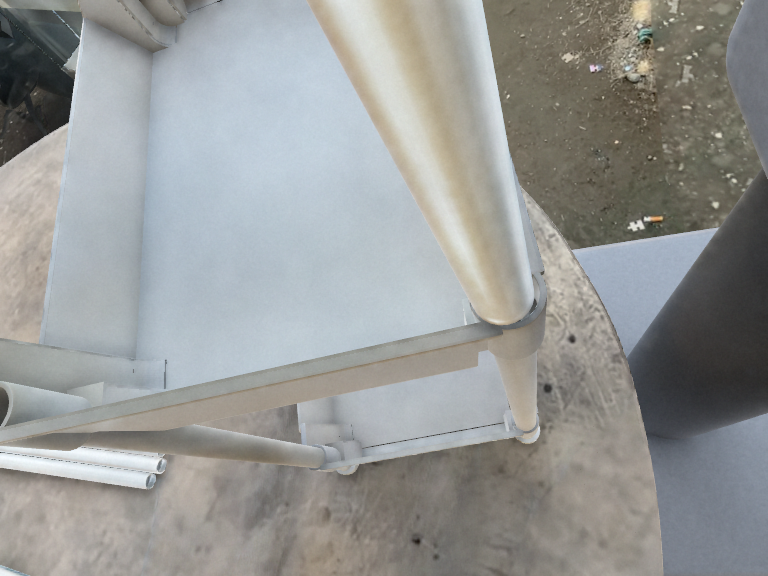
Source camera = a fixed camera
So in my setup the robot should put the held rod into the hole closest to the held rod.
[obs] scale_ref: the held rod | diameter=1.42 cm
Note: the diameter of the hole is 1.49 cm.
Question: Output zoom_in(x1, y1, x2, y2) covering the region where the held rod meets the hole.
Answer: zoom_in(380, 170, 610, 400)
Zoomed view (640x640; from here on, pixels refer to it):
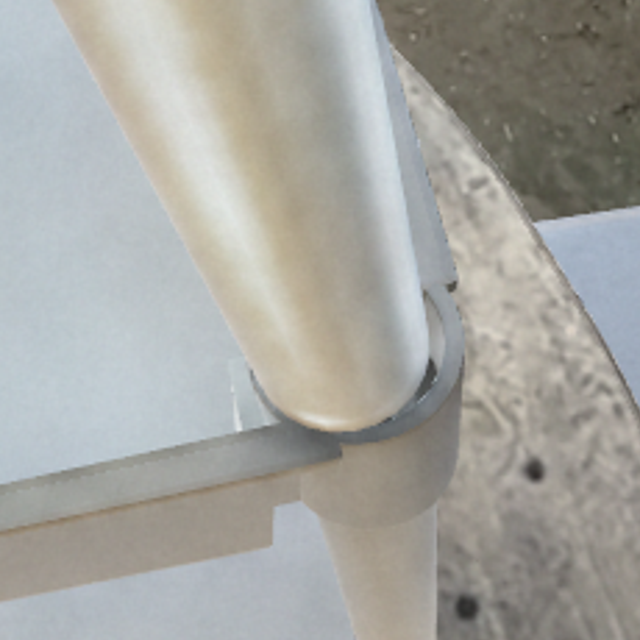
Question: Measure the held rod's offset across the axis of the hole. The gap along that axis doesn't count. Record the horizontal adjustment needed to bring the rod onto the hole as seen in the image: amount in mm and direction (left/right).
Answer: 1.1 mm right
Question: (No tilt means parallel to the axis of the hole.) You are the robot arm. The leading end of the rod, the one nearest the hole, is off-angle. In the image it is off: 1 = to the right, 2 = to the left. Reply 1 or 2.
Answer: 1
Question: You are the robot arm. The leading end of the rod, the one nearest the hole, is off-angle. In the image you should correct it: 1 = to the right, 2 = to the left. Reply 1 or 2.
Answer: 2
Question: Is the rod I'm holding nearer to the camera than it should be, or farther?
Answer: It's nearer than it should be.
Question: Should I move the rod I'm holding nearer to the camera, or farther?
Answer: I should move it farther.
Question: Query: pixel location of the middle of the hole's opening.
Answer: x=352, y=341
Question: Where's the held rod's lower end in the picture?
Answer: x=340, y=350
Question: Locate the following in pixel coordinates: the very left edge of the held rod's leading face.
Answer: x=254, y=364
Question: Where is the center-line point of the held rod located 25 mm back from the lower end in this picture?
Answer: x=297, y=228
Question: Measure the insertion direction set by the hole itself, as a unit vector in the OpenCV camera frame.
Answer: [0.27, 0.35, 0.90]
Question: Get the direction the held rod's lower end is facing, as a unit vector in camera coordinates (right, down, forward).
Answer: [0.32, 0.34, 0.88]
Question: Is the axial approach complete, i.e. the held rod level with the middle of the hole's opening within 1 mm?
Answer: No
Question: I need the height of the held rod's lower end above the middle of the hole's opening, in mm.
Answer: 3.2 mm
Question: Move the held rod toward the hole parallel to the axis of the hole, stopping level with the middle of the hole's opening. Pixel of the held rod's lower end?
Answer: x=342, y=363
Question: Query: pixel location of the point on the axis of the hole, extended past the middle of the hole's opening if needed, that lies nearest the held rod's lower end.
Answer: x=350, y=328
